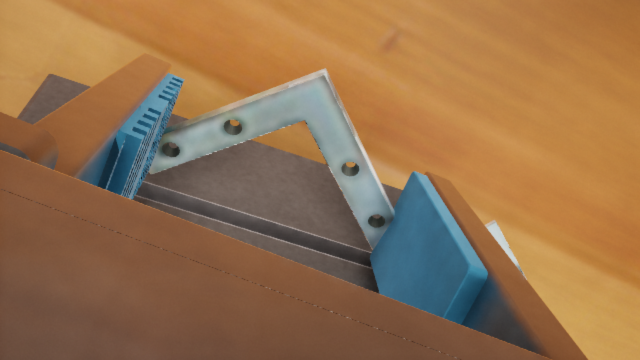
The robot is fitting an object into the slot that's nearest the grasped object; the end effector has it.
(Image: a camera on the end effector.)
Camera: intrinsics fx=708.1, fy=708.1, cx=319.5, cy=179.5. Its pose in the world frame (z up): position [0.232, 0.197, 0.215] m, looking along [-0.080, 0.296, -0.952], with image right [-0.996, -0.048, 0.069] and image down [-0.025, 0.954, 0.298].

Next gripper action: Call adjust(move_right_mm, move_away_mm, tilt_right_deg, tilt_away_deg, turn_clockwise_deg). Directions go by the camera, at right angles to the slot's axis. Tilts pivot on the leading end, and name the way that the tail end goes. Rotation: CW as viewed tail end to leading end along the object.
adjust(0.3, 0.1, 0, -2, -1)
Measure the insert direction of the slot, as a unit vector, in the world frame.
[0.28, 0.89, -0.37]
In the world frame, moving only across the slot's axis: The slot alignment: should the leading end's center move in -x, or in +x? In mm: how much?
0 mm
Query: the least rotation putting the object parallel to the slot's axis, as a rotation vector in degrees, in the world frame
[-2, 1, 0]
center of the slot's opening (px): (260, 225)
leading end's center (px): (264, 211)
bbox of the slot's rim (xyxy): [132, 180, 377, 269]
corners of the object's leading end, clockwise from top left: (147, 168), (377, 246), (377, 252), (145, 173)
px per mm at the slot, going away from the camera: 3.2
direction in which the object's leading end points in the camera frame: [-0.35, 0.74, 0.57]
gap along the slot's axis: 4 mm
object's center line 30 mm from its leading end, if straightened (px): (313, 95)
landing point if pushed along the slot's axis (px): (258, 225)
